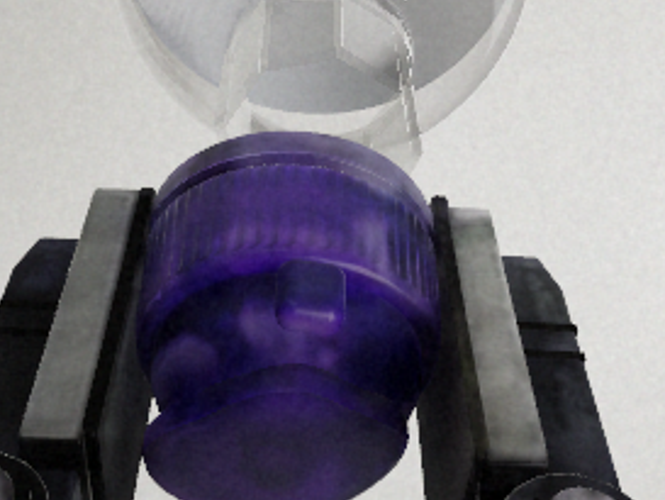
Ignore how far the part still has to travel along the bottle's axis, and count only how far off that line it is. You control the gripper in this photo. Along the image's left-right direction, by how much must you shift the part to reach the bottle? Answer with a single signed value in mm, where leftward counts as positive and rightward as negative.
-3 mm

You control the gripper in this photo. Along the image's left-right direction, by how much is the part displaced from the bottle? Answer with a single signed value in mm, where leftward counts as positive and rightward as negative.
+3 mm

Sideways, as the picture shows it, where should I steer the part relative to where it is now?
Further right

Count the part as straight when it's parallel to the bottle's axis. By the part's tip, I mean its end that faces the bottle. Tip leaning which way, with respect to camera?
Toward the camera.
